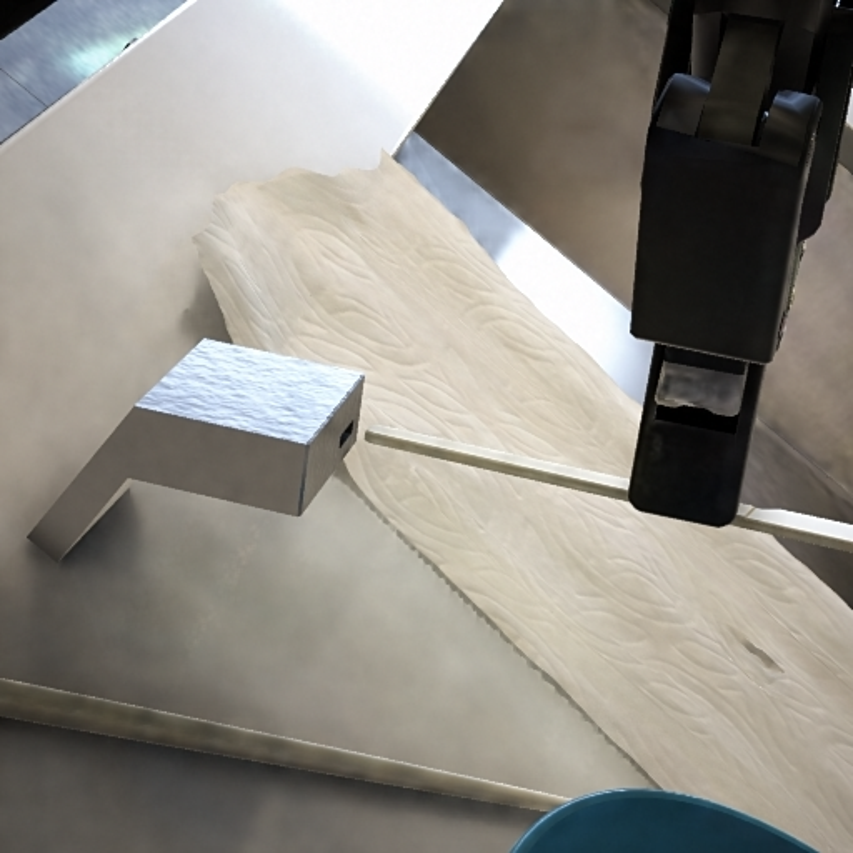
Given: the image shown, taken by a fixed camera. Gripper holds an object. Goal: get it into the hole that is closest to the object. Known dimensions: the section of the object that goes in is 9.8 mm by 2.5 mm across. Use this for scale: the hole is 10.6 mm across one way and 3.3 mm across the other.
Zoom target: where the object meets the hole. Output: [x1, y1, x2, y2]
[290, 340, 520, 570]
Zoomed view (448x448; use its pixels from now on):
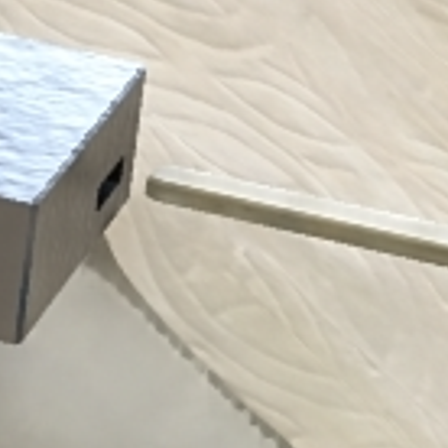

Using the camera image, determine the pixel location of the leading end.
[150, 180]

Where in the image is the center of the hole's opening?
[110, 183]

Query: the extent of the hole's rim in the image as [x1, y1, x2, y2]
[95, 155, 124, 212]

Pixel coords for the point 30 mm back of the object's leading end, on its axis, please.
[416, 239]

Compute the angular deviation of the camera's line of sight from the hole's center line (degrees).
78°

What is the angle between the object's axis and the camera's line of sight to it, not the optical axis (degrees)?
79°

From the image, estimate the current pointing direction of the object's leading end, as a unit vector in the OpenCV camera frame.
[-0.96, -0.21, 0.17]

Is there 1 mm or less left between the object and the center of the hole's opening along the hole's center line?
no

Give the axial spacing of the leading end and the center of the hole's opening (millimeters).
3.6 mm

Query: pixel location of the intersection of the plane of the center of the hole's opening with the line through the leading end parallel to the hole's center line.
[118, 173]

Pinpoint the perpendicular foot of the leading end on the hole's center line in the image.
[141, 190]

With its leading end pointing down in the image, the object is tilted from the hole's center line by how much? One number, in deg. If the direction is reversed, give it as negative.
0

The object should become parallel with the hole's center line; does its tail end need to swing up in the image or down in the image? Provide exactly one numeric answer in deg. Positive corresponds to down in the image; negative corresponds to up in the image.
0

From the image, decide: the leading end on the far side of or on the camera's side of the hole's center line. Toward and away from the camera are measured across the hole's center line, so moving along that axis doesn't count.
far side

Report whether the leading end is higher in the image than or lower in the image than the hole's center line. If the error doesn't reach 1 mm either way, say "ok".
higher

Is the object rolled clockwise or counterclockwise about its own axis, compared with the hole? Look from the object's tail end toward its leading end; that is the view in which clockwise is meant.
clockwise
